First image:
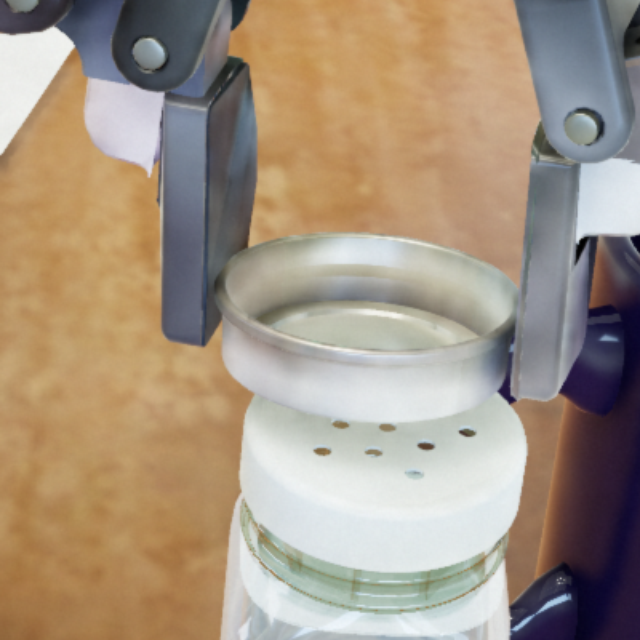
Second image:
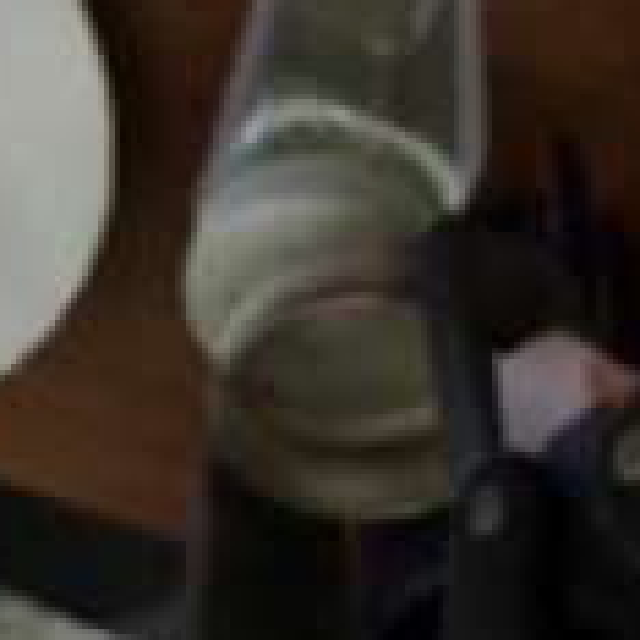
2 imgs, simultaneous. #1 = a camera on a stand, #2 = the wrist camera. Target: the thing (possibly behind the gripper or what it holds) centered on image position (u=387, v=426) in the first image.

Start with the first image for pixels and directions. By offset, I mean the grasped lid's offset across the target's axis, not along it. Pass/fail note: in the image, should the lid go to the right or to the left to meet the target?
To the right

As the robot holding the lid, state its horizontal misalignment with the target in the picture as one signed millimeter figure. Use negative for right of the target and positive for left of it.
+4 mm

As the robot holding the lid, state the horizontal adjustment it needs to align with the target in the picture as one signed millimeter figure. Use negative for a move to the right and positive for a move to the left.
-4 mm

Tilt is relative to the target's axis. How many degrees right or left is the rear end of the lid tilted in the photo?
2° left.

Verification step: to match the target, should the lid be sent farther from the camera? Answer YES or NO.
NO

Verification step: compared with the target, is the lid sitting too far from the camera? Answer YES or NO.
YES

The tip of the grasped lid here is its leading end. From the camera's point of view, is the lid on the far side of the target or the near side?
The far side

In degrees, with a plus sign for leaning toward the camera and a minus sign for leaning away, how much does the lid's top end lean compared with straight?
-10°

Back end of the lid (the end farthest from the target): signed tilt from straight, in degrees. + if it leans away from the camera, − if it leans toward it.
10°

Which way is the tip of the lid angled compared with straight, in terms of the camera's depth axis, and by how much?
Toward the camera, 10°
